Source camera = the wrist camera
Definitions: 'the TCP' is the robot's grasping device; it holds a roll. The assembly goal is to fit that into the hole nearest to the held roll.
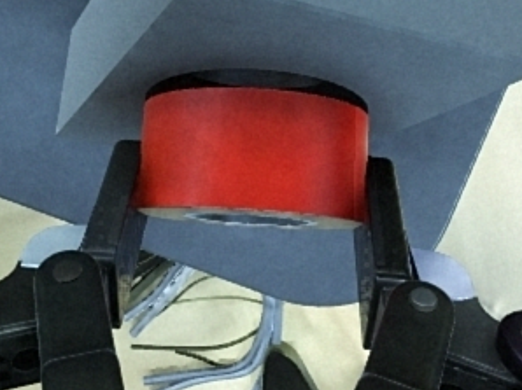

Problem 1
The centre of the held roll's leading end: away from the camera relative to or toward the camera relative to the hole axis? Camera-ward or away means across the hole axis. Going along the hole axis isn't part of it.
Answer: toward

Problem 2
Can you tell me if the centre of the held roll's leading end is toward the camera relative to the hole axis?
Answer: yes

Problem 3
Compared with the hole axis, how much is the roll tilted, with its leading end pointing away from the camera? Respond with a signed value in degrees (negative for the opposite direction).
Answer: -6

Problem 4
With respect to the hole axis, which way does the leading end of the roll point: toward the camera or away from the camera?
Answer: toward

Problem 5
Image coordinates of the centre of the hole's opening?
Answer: (255, 108)

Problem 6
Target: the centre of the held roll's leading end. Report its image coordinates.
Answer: (255, 112)

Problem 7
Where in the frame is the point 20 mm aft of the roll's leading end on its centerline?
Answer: (250, 199)

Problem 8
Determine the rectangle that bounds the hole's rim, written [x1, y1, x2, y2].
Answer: [145, 68, 368, 139]

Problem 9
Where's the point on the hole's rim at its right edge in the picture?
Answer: (367, 115)

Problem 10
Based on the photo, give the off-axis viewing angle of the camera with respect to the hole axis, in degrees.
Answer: 72 deg

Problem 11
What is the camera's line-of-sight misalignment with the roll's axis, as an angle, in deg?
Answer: 78 deg

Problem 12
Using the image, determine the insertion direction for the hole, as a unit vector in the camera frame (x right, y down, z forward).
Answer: [0.07, -0.93, 0.37]

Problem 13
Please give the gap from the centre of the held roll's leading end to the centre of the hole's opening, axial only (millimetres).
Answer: 2.7 mm

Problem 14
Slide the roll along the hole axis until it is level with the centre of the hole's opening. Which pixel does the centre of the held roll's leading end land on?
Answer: (256, 101)
